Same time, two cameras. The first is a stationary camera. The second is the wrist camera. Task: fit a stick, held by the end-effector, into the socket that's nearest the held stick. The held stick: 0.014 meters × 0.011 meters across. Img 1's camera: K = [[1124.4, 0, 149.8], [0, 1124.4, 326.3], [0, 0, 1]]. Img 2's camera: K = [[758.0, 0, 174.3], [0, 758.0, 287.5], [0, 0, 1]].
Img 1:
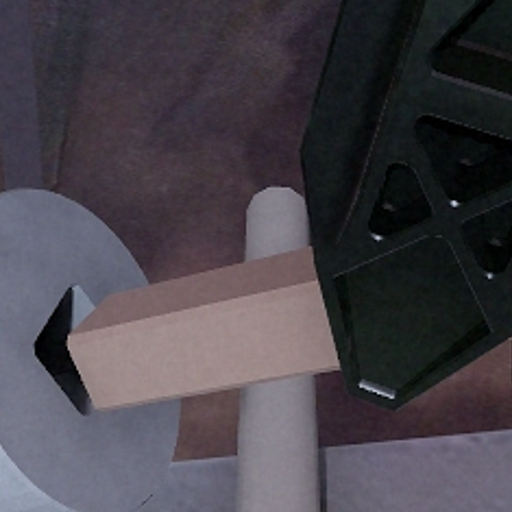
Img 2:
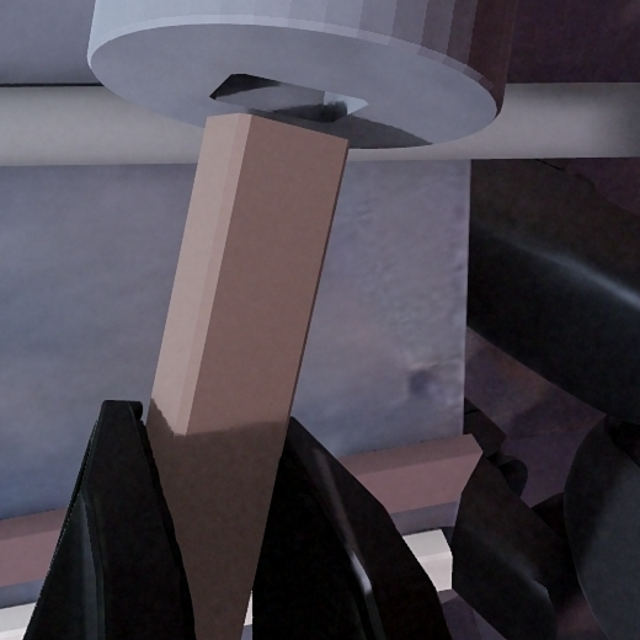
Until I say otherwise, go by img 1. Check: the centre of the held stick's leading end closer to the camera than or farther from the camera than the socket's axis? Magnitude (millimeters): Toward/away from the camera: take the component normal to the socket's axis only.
farther, 1 mm
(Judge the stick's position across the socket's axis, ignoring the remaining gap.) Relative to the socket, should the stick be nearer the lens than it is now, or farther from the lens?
Nearer
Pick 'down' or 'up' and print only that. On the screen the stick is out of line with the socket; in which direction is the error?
down
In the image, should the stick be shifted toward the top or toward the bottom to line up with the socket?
Toward the top
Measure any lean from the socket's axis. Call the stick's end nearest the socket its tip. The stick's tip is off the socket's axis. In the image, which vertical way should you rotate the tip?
Down
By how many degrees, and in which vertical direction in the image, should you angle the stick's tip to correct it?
6° down
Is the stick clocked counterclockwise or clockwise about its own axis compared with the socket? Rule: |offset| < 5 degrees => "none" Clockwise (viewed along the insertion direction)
clockwise
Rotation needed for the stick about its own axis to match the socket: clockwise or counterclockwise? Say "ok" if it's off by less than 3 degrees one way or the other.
counterclockwise
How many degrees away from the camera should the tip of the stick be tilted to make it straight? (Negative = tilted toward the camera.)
2°
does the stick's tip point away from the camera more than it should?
no
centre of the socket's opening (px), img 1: (79, 348)
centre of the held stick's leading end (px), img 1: (105, 352)
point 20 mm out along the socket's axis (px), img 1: (205, 303)
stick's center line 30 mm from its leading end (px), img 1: (316, 307)
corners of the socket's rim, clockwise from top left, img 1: (73, 278), (124, 347), (86, 421), (30, 348)
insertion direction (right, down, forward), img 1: [-0.79, 0.28, 0.54]
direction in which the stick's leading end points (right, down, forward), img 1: [-0.84, 0.18, 0.51]
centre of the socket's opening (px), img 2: (285, 100)
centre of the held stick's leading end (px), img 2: (277, 128)
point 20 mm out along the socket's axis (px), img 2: (257, 276)
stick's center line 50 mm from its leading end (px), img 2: (191, 541)
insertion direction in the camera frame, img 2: [0.16, -0.99, 0.01]
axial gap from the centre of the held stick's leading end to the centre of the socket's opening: 3 mm
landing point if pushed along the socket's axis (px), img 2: (281, 104)
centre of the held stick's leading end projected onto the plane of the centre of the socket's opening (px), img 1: (88, 358)
